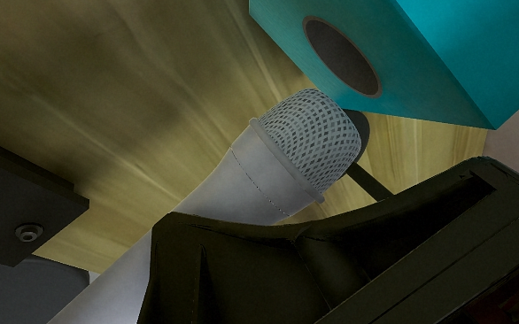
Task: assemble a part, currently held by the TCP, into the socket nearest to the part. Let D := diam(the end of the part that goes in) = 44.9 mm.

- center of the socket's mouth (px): [340, 60]
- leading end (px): [339, 113]
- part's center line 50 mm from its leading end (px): [257, 183]
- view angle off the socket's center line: 72°
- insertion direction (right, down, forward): [0.70, -0.71, -0.11]
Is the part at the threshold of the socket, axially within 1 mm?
no
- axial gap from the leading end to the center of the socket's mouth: 20.4 mm
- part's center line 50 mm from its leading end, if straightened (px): [263, 189]
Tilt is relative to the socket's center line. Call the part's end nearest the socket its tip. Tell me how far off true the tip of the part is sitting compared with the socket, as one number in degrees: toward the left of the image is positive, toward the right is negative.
-4°
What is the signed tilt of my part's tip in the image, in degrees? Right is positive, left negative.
4°
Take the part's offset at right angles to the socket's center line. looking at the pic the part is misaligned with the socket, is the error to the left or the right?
to the right
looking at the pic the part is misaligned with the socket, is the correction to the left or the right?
to the left
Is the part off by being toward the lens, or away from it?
Toward the lens, 11.1 mm.
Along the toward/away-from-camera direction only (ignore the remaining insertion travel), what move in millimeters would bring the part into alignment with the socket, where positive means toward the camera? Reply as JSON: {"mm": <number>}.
{"mm": -11.1}
